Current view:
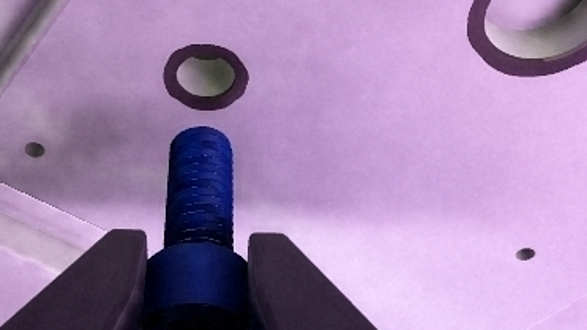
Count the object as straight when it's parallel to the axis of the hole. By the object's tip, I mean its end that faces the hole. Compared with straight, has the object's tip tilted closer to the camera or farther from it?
Closer to the camera.
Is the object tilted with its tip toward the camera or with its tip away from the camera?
It's tilted 2° with its tip toward the camera.
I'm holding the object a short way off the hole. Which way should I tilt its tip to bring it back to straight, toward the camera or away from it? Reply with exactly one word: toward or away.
away
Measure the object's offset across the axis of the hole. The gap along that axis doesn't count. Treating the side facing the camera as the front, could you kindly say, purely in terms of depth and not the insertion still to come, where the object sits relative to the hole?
In front of it
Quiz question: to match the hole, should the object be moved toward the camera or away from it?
Away from it
